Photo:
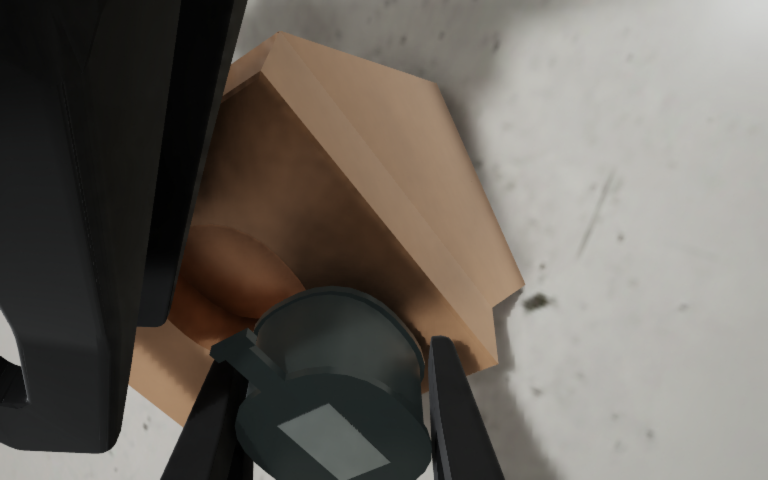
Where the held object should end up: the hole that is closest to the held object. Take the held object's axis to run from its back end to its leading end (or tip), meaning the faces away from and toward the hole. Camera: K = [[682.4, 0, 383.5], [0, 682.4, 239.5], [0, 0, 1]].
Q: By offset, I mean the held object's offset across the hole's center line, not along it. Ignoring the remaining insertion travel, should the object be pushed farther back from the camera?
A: No.
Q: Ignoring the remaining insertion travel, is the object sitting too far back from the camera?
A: Yes.
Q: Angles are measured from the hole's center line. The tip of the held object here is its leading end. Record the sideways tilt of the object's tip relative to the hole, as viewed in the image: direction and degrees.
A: Left, 3°
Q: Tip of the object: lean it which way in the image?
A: Right
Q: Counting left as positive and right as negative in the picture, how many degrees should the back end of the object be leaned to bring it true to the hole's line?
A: 3°
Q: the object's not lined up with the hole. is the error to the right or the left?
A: to the right
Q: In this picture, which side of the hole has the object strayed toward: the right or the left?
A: It has strayed toward the right.
